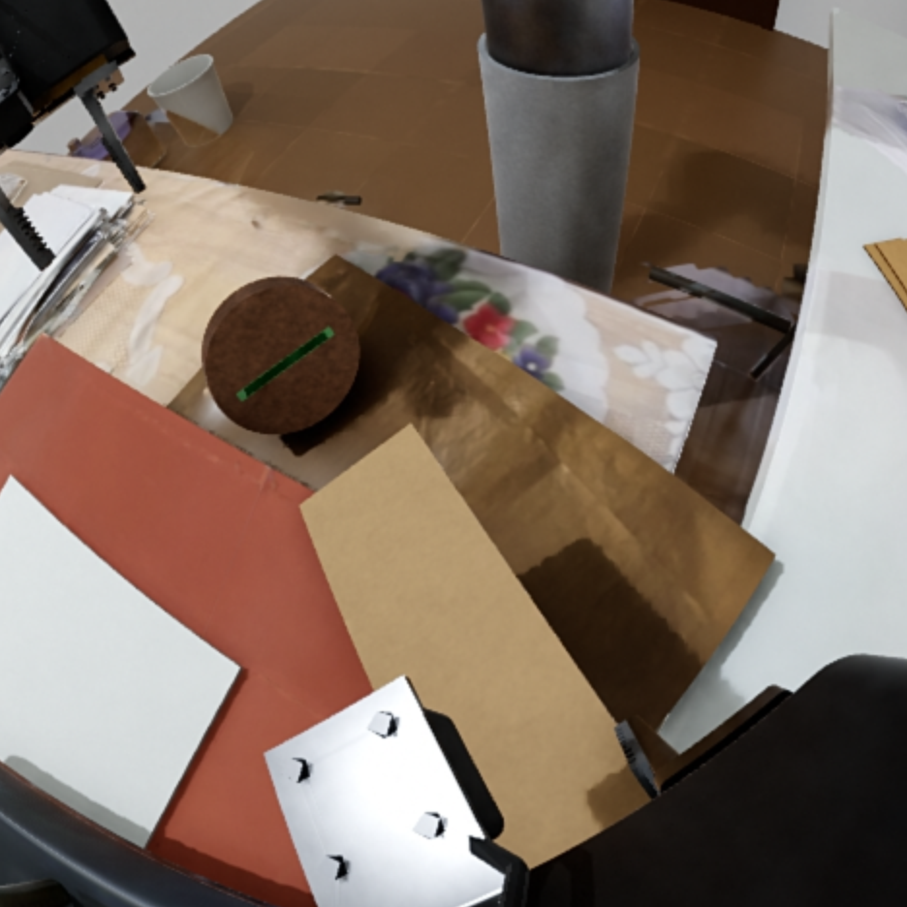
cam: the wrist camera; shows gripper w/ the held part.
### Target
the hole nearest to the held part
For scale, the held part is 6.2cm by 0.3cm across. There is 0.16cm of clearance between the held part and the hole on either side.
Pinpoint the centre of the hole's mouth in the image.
[285, 363]
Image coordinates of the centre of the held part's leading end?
[355, 466]
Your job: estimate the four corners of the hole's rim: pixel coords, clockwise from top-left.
[241, 390], [324, 330], [328, 337], [247, 397]
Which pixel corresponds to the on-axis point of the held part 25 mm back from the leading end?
[375, 505]
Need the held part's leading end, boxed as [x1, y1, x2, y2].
[298, 422, 414, 508]
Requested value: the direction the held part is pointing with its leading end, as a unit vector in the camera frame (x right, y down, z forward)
[-0.40, -0.58, 0.71]
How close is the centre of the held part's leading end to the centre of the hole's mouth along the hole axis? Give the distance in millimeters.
Can't tell exactly at this size: roughly 116 to 154 mm. A closer look would settle it.
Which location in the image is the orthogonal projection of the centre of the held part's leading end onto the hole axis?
[360, 475]
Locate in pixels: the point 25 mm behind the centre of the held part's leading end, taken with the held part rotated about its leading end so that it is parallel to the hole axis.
[377, 498]
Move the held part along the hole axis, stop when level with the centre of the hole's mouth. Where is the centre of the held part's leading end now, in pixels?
[281, 356]
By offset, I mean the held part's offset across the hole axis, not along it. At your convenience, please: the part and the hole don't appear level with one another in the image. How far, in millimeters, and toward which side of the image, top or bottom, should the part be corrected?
Toward the bottom, 5 mm
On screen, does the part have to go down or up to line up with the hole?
Down
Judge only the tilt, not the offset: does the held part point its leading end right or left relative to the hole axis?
right
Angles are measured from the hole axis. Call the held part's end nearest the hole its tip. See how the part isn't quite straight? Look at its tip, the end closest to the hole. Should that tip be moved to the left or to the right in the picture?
Left
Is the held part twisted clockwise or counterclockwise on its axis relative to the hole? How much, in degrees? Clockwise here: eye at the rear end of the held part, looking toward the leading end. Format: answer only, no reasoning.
5° counterclockwise
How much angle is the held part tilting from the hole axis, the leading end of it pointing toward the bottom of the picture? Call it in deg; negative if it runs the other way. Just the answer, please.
-8
